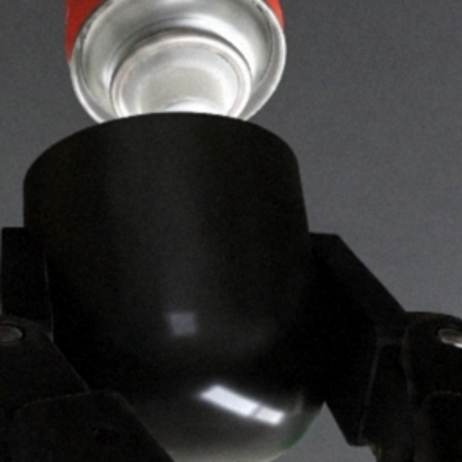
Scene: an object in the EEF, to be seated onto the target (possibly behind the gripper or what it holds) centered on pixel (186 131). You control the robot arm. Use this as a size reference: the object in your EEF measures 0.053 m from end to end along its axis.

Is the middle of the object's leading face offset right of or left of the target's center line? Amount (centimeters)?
left, 0.70 cm
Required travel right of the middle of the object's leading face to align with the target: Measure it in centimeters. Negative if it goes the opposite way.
0.70
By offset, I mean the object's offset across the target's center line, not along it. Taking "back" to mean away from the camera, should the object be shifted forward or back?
back
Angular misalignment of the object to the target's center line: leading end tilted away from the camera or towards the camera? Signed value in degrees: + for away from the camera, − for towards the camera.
-15.4
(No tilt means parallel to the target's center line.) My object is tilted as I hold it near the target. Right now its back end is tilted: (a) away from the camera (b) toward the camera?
a
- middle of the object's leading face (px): (158, 186)
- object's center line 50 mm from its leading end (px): (182, 451)
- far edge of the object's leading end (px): (168, 243)
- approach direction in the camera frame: [0.02, -0.71, 0.70]
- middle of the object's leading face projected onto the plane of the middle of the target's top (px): (148, 98)
